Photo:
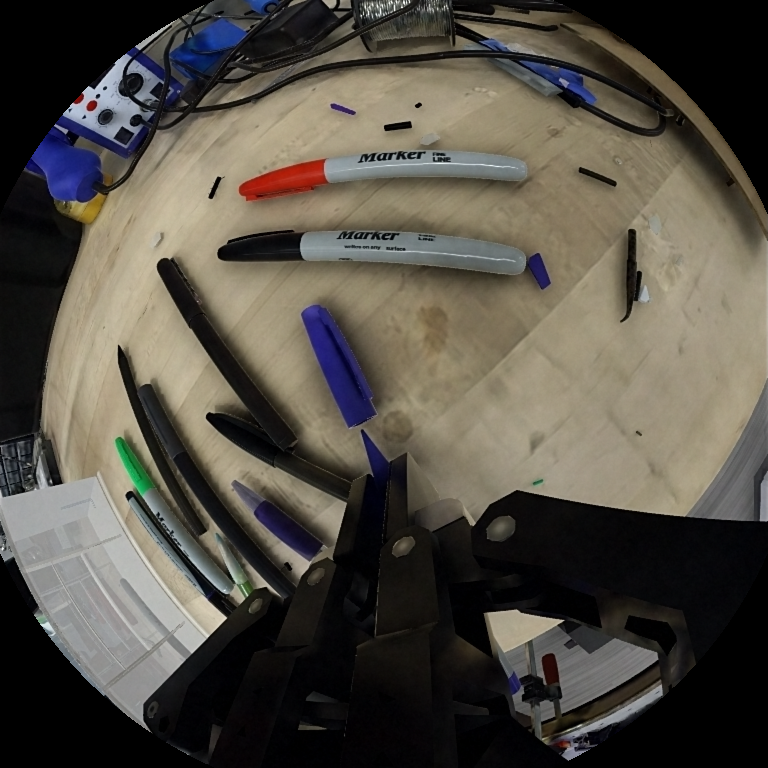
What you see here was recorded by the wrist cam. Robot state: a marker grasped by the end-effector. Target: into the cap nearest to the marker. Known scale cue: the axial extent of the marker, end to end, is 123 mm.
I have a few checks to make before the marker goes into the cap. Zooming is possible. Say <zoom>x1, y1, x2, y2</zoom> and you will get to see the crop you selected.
<zoom>320, 390, 420, 490</zoom>
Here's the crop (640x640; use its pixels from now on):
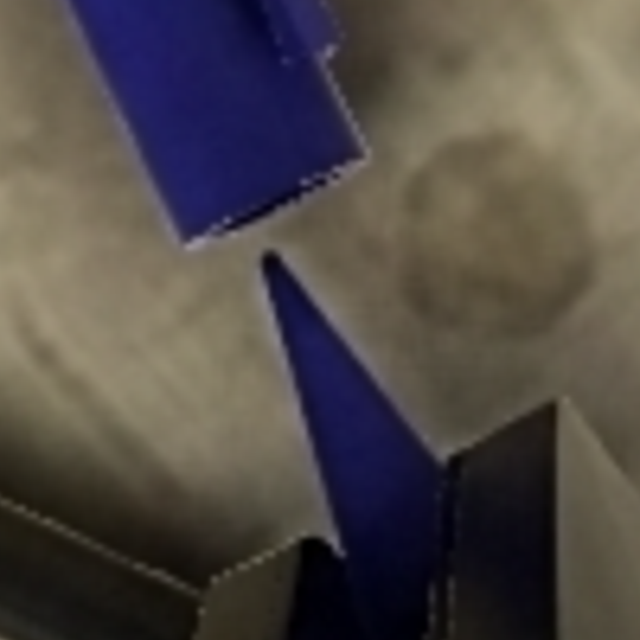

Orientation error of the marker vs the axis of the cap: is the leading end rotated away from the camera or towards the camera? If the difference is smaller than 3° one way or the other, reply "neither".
away

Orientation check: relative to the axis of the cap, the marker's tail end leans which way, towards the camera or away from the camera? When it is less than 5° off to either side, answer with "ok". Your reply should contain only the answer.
towards
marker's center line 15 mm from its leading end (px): (390, 496)
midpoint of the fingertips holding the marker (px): (490, 626)
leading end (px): (265, 253)
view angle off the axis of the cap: 86°
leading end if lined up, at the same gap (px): (295, 240)

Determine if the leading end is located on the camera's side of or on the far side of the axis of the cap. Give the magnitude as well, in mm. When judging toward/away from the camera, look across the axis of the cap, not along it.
Hard to tell from this view: probably between 9.0 mm to the camera's side and 14.0 mm to the far side. A closer look or another angle would help.
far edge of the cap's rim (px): (279, 209)
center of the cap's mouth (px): (277, 204)
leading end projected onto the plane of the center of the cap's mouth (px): (247, 216)
